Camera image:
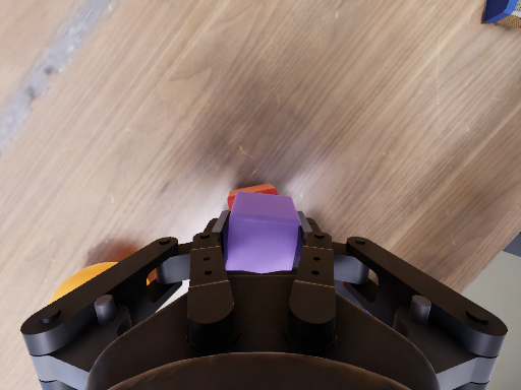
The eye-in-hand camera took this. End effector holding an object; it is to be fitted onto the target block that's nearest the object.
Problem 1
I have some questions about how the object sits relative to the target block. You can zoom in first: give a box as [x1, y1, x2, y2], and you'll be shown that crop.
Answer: [200, 140, 330, 270]
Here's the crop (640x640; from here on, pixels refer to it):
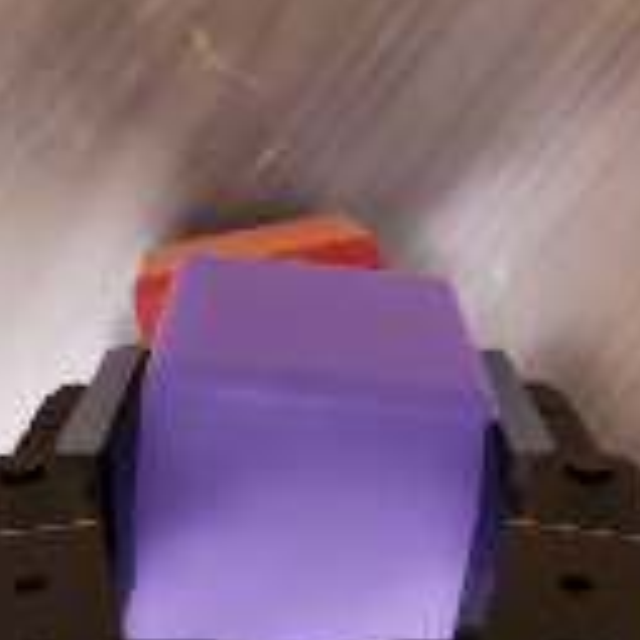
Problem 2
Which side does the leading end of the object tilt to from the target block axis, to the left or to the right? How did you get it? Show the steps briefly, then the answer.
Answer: Leading end at (302, 383)
30 mm back along its center line: (303, 486)
If it were straight, that would be at (323, 440)
The difference has a component of 20.1 px to the left
At about 7.76 px/mm, that's 20.1 / 7.76 = 2.6 mm
Its tail end leans asin(2.6 / 30) = 5° that way, so its leading end points to the right
So: Right
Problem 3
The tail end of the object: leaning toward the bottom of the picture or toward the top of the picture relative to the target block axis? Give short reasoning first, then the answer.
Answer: Leading end at (302, 383)
30 mm back along its center line: (303, 486)
If it were straight, that would be at (323, 440)
The difference has a component of 47.5 px toward the bottom of the picture
At about 7.46 px/mm, that's 47.5 / 7.46 = 6.4 mm
Its tail end leans asin(6.4 / 30) = 12° that way, so its leading end points toward the top of the picture
So: Down
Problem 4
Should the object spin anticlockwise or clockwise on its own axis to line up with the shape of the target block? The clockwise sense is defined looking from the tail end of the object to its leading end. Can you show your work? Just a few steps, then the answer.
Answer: Across its leading end, its midline runs from (170, 369) to (432, 397)
Matched to the target block, that would run from (172, 404) to (433, 362)
So it's rolled about 17° clockwise
So: Anticlockwise
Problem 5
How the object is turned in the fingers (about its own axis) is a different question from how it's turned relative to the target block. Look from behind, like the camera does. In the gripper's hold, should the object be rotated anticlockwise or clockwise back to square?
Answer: It should be rotated anticlockwise by 7 degrees.
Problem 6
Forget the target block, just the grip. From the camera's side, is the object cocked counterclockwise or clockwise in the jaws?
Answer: clockwise
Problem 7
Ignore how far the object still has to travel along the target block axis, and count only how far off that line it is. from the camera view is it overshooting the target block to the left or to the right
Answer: to the right
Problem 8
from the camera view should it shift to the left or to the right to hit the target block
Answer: to the left
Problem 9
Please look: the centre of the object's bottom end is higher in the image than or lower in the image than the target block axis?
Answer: Higher
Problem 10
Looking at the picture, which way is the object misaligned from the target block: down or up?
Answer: Up
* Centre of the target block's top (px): (277, 378)
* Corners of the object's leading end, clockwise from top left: (181, 245), (455, 276), (412, 509), (159, 482)
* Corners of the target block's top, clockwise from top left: (130, 285), (375, 236), (418, 468), (181, 518)
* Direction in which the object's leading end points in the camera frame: [0.00, -0.35, 0.94]
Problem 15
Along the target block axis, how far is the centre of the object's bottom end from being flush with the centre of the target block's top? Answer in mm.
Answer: Can't tell exactly when looking along the axis: probably 7 to 27 mm. A side view would settle it.
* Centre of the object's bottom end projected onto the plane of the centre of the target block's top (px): (295, 366)
